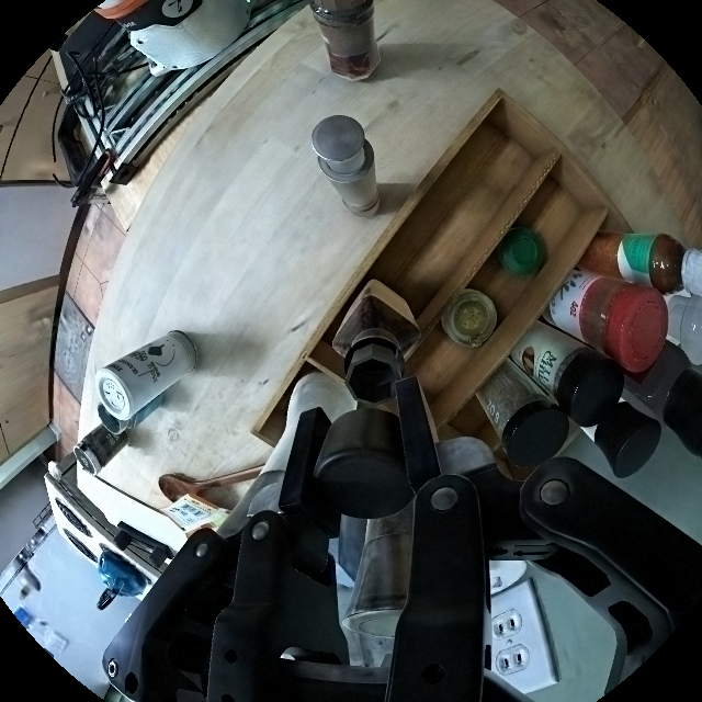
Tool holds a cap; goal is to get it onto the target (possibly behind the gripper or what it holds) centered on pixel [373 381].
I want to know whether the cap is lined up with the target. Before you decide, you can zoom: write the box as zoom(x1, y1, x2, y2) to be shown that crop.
zoom(260, 270, 500, 510)
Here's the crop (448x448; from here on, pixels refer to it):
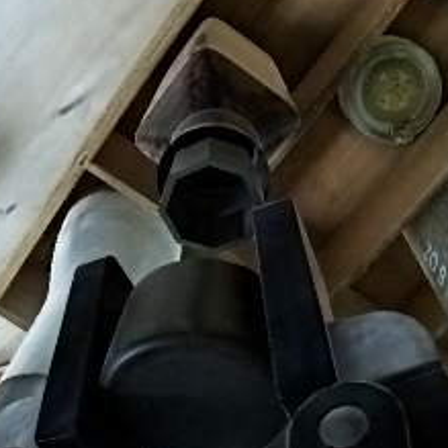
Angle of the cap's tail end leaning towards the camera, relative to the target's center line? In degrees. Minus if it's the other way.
-1
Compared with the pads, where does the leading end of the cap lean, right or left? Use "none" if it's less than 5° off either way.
none
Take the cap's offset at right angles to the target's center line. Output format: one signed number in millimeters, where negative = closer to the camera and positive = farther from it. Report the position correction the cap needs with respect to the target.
-6
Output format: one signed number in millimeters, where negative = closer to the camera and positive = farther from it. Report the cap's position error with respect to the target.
6
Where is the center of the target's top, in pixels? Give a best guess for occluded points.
(211, 208)
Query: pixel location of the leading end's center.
(205, 327)
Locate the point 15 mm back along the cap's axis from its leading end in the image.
(198, 393)
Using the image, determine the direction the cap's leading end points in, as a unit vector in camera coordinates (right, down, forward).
[0.11, -0.35, 0.93]
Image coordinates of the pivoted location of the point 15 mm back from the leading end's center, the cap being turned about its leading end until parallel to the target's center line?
(200, 391)
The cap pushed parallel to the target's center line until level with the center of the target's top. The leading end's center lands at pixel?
(211, 233)
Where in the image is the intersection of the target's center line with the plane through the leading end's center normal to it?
(205, 297)
